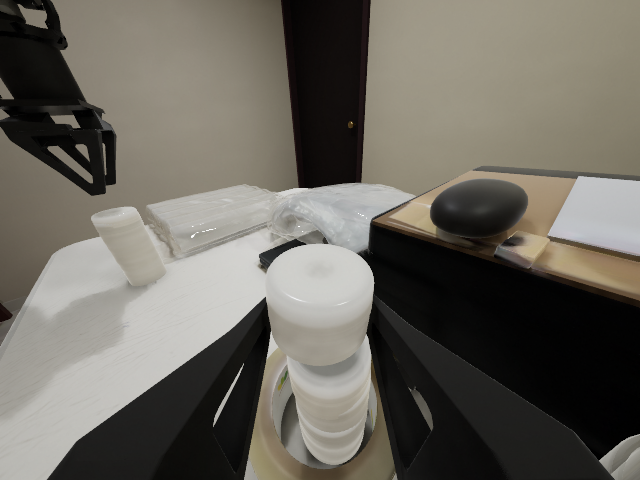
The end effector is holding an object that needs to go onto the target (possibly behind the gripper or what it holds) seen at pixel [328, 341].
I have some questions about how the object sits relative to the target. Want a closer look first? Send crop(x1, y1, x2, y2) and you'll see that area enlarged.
crop(200, 200, 390, 390)
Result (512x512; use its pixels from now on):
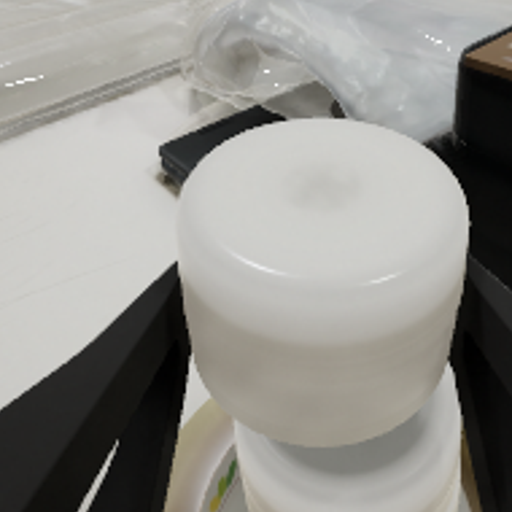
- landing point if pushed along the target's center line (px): (325, 383)
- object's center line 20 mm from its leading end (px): (321, 244)
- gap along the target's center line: 22.3 mm
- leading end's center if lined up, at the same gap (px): (343, 314)
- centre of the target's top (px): (345, 382)
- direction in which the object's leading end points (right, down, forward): [-0.01, 0.87, 0.49]
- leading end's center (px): (320, 315)
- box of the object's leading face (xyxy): [191, 228, 450, 446]
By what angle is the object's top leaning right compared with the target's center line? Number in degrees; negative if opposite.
+3
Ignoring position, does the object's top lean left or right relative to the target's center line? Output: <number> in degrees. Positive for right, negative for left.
+3
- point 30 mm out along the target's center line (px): (342, 288)
